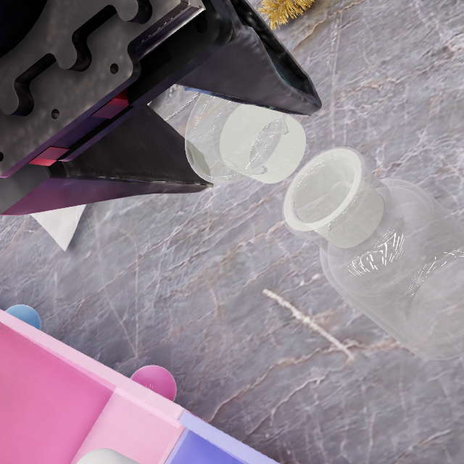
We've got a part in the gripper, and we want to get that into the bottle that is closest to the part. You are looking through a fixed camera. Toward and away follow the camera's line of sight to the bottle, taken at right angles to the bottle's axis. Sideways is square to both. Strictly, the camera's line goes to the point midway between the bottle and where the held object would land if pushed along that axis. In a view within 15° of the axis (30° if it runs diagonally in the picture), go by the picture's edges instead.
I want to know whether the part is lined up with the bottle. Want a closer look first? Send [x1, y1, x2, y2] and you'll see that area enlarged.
[180, 60, 400, 280]
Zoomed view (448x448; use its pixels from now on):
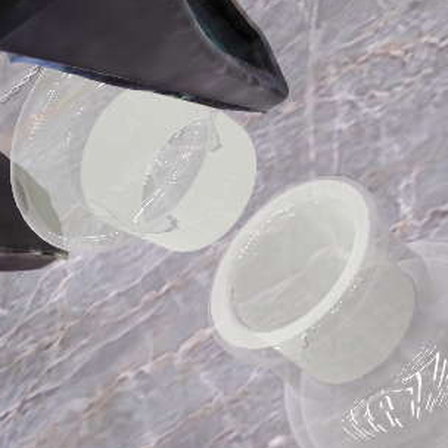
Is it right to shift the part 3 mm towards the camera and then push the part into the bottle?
No. Swing the part's tail end 7° up in the image and 13° away from the camera, pivoting on its leading end. Then make that move, and slide it straight in.
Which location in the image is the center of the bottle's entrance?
[288, 262]
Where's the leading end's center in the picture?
[198, 184]
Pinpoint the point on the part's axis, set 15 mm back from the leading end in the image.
[139, 149]
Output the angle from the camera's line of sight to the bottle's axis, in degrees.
53°
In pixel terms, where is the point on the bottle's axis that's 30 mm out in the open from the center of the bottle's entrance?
[170, 158]
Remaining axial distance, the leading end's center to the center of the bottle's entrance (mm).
21 mm
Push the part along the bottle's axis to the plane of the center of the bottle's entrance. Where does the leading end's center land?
[278, 254]
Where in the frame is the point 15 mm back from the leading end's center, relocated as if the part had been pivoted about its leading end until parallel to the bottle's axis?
[136, 130]
